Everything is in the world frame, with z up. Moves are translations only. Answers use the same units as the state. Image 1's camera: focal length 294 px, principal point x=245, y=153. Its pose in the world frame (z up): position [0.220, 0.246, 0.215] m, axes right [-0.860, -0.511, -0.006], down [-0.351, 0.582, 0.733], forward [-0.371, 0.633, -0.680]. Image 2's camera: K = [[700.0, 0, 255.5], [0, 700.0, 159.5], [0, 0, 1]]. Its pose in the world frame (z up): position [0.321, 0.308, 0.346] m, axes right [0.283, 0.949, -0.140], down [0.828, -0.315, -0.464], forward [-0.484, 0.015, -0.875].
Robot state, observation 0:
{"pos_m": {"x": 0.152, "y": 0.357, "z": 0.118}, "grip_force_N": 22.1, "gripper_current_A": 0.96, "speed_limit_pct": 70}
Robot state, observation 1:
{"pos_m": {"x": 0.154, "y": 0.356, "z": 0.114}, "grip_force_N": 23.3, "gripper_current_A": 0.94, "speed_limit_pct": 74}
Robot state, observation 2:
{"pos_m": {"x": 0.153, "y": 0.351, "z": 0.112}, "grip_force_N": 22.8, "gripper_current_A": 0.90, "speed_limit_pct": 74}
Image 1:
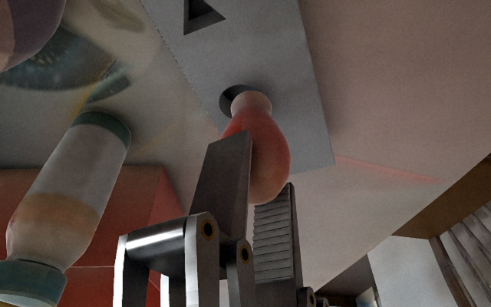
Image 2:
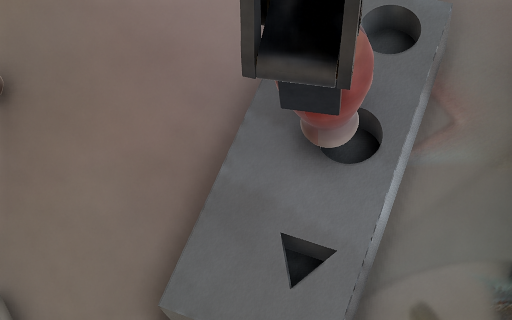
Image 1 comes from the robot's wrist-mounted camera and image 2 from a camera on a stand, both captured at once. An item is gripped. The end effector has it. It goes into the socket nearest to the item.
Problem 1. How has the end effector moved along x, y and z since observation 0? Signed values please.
{"x": 0.001, "y": -0.006, "z": -0.006}
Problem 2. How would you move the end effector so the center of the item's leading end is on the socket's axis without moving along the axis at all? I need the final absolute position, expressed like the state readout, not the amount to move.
{"x": 0.156, "y": 0.360, "z": 0.112}
